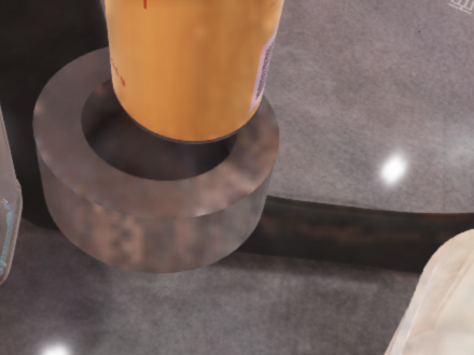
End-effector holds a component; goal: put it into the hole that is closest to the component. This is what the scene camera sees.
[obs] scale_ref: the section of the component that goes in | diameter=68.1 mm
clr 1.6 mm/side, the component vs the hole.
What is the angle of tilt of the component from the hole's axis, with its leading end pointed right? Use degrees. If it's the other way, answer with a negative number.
+1
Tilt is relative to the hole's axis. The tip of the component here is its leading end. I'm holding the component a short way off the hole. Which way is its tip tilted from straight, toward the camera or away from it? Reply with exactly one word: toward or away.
away
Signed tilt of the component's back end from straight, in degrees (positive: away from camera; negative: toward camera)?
-10°
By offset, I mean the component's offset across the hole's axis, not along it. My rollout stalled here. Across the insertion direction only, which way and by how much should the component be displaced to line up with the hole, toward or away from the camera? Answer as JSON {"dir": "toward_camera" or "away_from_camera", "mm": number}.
{"dir": "toward_camera", "mm": 9.7}
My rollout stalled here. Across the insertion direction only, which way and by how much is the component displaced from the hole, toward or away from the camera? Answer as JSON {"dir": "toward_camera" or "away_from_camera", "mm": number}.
{"dir": "away_from_camera", "mm": 9.7}
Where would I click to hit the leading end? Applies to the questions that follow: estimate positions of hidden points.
(189, 82)
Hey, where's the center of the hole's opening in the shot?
(161, 121)
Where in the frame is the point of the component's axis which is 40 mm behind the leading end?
(193, 18)
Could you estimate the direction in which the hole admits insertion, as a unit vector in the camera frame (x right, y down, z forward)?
[-0.20, 0.55, 0.81]
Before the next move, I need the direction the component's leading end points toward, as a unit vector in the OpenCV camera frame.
[-0.19, 0.40, 0.90]
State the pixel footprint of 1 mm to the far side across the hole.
1.5
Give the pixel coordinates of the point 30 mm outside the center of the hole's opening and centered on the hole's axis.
(163, 71)
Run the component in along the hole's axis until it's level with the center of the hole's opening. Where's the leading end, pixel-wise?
(186, 109)
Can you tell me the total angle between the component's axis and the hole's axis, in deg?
10 deg
